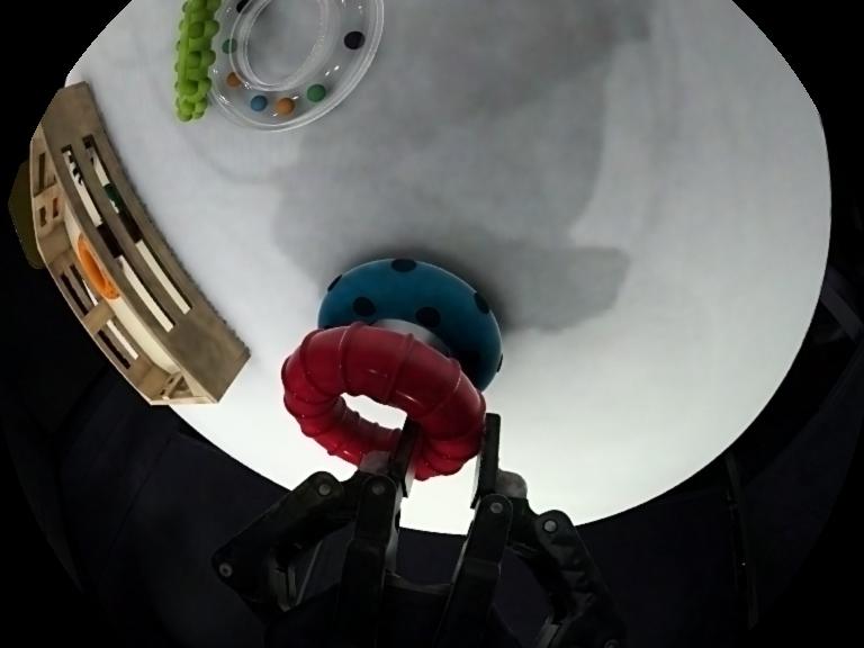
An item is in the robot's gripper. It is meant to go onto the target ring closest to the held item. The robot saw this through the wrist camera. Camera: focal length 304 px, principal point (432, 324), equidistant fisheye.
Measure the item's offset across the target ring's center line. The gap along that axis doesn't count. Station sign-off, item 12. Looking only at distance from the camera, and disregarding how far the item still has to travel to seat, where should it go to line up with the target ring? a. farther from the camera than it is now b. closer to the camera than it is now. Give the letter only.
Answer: b
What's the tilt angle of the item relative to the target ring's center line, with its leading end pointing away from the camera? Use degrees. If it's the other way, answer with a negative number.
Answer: 3
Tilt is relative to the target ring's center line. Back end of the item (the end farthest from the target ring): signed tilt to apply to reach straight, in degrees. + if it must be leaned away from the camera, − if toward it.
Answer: 3°
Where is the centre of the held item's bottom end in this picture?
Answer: (388, 391)
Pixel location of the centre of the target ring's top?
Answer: (398, 367)
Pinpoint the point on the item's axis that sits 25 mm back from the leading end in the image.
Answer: (371, 434)
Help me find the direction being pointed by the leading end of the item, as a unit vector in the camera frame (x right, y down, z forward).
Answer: [0.20, -0.59, 0.78]
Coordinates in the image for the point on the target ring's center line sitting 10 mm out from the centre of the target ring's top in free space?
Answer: (392, 383)
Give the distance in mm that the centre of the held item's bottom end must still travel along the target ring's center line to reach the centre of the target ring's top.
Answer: 9.9 mm
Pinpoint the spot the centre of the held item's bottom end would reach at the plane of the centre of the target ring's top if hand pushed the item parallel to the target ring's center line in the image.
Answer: (394, 376)
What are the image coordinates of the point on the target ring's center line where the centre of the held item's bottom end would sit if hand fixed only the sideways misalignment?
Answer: (392, 383)
